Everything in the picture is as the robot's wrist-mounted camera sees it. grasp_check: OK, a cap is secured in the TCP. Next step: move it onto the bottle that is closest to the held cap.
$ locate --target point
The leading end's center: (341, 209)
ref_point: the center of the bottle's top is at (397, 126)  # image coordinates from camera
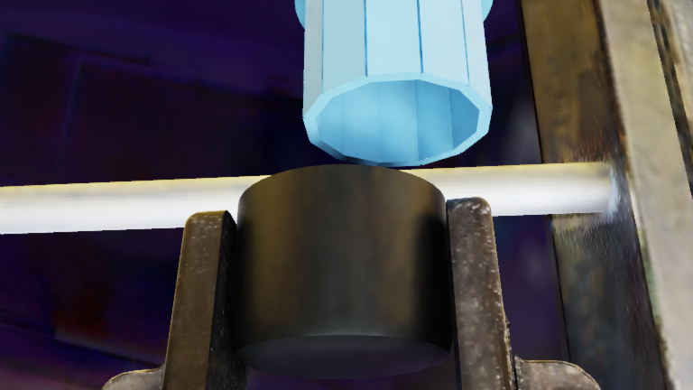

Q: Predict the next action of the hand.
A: Move the cap 10 mm to the right and 13 mm nearer to the camera. Then guide it straight on.
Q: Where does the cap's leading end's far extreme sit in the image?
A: (345, 243)
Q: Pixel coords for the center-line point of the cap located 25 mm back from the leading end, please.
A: (343, 347)
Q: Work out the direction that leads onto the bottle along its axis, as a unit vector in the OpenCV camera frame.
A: [-0.01, -0.91, 0.41]
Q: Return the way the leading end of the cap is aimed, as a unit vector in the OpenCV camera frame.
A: [-0.01, -0.92, 0.40]
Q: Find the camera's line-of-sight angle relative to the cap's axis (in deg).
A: 67 degrees
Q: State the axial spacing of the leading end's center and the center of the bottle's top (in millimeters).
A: 9 mm
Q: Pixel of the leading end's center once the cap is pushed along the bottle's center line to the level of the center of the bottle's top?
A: (341, 162)
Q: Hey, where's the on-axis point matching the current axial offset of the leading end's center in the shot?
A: (399, 176)
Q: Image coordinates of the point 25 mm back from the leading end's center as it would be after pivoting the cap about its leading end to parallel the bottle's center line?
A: (342, 347)
